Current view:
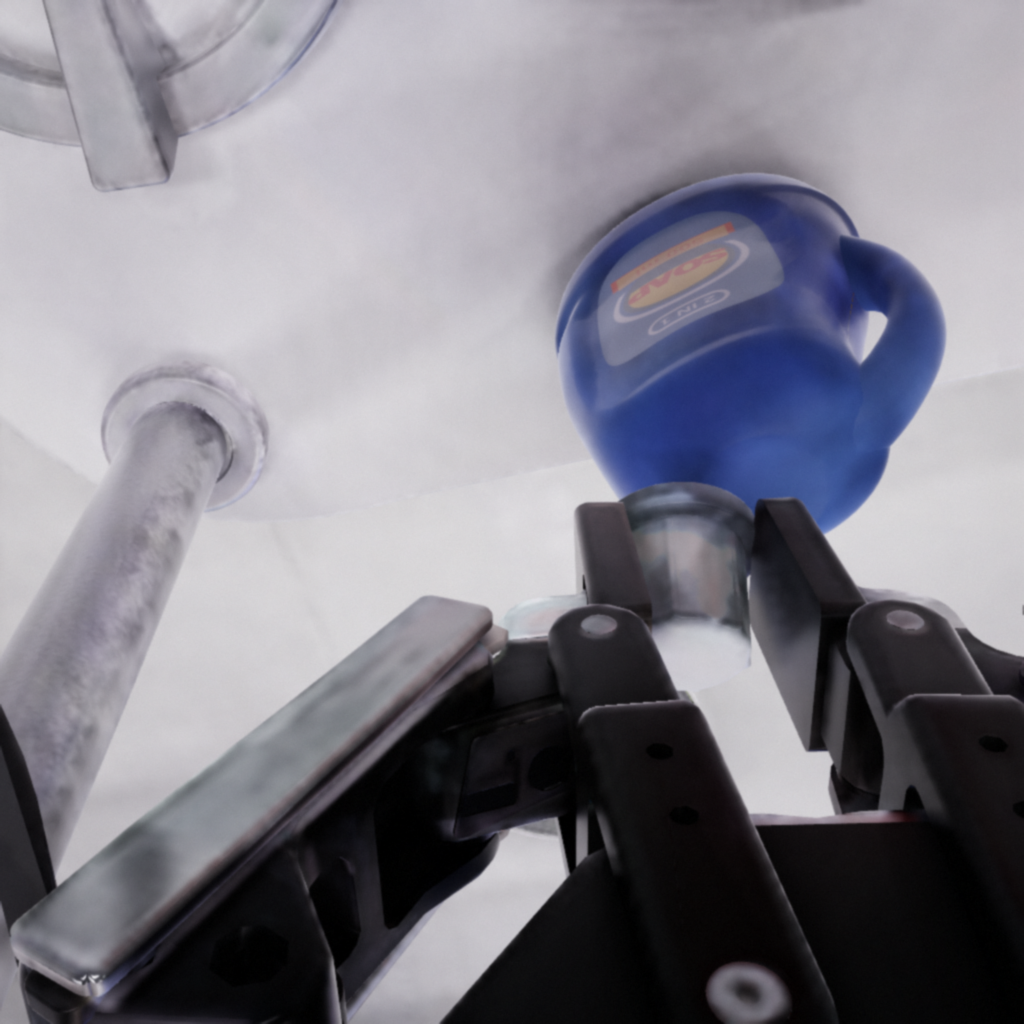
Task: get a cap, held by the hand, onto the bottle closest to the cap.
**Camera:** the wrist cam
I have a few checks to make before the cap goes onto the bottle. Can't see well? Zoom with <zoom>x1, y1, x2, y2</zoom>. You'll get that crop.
<zoom>390, 290, 930, 830</zoom>
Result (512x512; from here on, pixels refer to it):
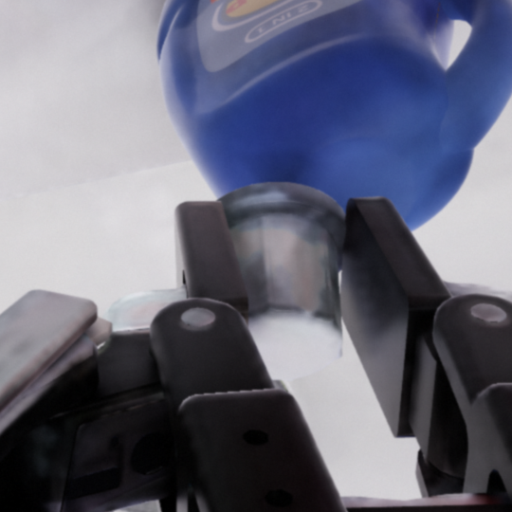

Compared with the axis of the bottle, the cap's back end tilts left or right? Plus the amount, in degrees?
Left, 7°

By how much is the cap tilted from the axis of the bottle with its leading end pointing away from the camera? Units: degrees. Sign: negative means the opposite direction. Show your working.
If it were straight, the cap would be seen about 34° from end-on
It's seen about 49° from end-on
Its back end leans 49 - 34 = 15° farther from the camera, so its leading end points closer to the camera
Final answer: -15

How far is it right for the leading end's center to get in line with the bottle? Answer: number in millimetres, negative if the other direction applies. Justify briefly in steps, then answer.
Leading end at (271, 232), bottle at (357, 192)
Gap along the axis ≈ 12.9 mm
Pushed straight on, it lands at (262, 193)
Its miss has a component of 90.7 px left
Scale that way ≈ 5.59 px/mm
Offset = 90.7 / 5.59 = 16.2 mm
Final answer: 16.2

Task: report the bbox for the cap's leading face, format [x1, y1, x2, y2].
[195, 180, 349, 280]

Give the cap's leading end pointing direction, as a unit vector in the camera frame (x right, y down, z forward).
[0.04, -0.74, 0.67]
